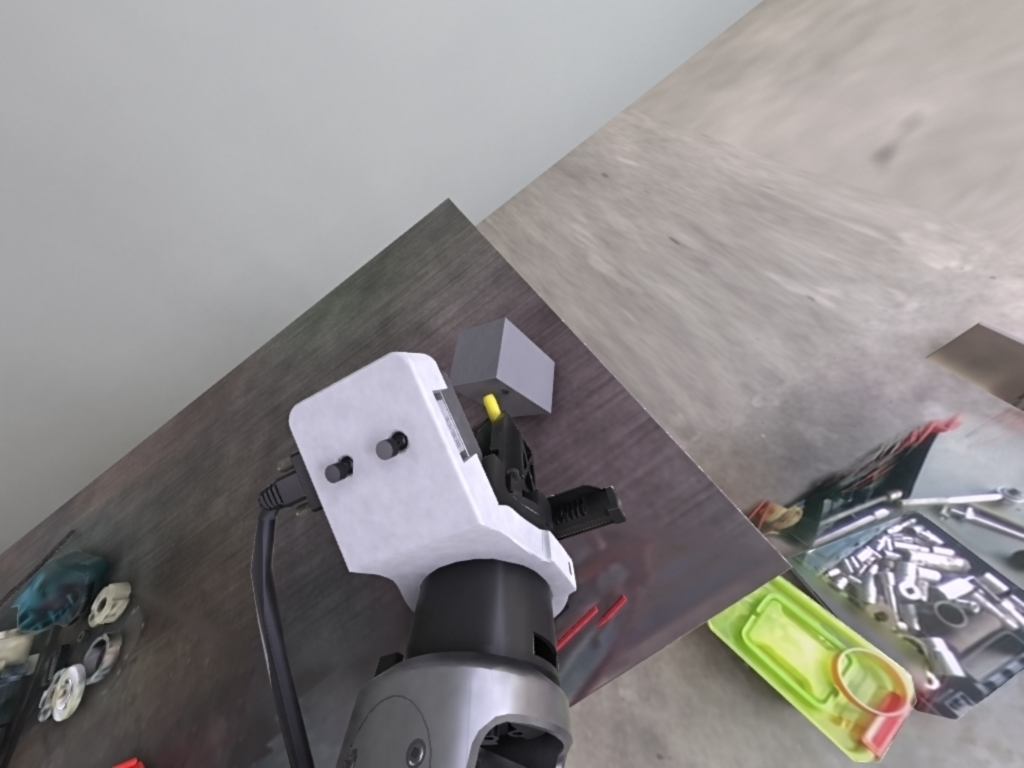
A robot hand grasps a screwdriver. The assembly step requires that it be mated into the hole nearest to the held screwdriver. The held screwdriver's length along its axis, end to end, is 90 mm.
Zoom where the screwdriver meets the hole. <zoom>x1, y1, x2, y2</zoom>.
<zoom>440, 350, 540, 450</zoom>
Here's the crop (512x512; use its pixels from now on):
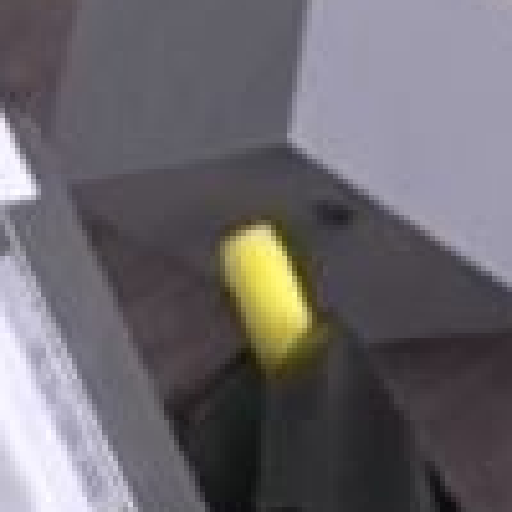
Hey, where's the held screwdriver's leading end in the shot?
[245, 236]
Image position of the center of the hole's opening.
[321, 214]
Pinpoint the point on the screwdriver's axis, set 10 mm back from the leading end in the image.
[272, 305]
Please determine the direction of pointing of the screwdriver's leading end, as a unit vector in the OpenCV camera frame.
[-0.37, -0.91, 0.18]
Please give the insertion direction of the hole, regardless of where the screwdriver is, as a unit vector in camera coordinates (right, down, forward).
[0.12, -0.91, 0.39]
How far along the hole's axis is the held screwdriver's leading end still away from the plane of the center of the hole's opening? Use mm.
3.6 mm
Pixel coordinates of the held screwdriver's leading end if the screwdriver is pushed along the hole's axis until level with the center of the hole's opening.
[249, 211]
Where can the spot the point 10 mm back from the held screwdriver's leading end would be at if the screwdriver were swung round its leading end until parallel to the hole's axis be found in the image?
[234, 306]
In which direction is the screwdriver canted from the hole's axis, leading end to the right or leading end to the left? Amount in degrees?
Left, 29.5°
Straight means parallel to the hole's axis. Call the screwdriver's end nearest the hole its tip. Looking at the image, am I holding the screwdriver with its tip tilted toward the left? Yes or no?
Yes
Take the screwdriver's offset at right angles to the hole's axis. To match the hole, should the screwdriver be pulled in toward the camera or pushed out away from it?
Pulled in
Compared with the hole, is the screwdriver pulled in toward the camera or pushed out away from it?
Pushed out
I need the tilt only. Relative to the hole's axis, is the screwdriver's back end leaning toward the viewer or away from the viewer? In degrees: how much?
Away, 9.2°
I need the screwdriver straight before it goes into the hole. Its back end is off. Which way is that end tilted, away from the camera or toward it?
Away from the camera.
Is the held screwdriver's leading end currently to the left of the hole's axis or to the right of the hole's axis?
Left
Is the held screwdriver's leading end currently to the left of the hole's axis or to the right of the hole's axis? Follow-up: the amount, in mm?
Left, 9.6 mm
